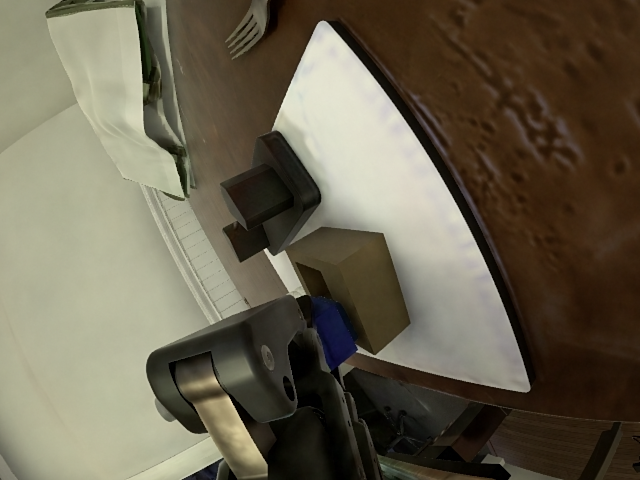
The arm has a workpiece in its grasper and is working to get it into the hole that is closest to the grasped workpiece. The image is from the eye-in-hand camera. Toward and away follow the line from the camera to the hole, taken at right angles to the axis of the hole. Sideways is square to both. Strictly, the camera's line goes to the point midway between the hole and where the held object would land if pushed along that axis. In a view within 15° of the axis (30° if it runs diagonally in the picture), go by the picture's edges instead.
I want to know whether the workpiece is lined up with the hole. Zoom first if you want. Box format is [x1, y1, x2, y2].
[250, 240, 430, 420]
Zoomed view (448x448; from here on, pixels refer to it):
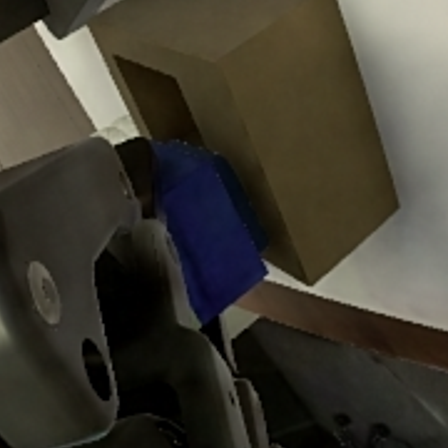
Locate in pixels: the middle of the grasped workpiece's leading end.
(220, 191)
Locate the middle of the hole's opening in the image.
(166, 120)
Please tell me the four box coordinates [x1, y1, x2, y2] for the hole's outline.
[111, 53, 226, 192]
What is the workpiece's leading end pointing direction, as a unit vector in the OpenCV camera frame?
[0.78, -0.48, 0.41]
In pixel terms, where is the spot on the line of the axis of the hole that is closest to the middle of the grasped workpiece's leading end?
(161, 123)
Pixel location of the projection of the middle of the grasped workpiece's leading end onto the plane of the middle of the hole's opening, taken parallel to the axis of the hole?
(224, 188)
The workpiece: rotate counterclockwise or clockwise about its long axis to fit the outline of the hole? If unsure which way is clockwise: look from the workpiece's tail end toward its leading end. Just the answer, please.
Clockwise
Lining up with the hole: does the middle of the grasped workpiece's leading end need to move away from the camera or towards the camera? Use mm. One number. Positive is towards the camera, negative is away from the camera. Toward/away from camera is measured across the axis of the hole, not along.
-6.1
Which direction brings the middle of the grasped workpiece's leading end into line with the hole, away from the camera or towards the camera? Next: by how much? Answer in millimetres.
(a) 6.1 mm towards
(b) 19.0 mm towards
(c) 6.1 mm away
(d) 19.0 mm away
c
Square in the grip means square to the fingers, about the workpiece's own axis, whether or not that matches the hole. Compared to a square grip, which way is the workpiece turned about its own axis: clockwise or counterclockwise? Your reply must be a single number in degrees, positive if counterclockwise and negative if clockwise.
6
